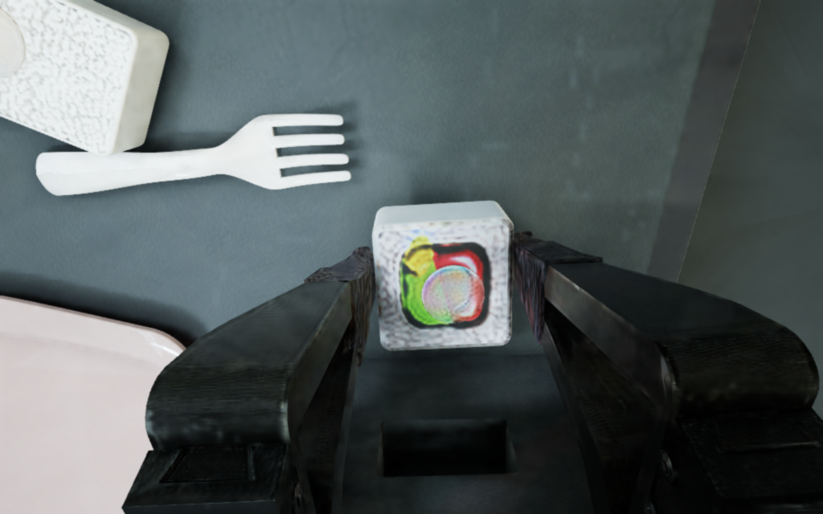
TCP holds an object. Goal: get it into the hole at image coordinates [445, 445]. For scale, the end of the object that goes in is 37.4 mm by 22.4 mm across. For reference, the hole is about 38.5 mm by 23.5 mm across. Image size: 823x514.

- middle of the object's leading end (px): [444, 333]
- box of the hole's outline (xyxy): [376, 417, 520, 477]
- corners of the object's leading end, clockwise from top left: [385, 321], [498, 316], [510, 347], [382, 353]
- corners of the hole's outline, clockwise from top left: [381, 420], [505, 417], [520, 473], [376, 477]
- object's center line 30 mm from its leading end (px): [441, 238]
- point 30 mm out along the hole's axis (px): [444, 355]
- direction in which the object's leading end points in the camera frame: [0.04, 0.95, 0.31]
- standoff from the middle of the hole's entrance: 26.3 mm
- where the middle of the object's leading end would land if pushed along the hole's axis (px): [444, 406]
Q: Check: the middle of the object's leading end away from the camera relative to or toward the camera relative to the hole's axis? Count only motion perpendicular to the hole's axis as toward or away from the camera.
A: away
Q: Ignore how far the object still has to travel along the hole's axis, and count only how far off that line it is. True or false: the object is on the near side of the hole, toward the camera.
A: False
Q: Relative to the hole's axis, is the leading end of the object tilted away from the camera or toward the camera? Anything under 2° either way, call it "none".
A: toward
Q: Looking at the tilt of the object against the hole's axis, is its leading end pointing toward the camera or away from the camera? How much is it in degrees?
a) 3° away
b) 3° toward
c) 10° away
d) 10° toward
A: b
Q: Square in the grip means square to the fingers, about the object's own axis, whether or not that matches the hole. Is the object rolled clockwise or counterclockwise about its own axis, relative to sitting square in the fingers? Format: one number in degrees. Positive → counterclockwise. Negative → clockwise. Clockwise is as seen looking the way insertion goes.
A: 1
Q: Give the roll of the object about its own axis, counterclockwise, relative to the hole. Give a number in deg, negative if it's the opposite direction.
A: 1
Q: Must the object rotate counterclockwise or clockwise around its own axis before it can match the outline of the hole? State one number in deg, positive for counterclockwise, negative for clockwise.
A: -1
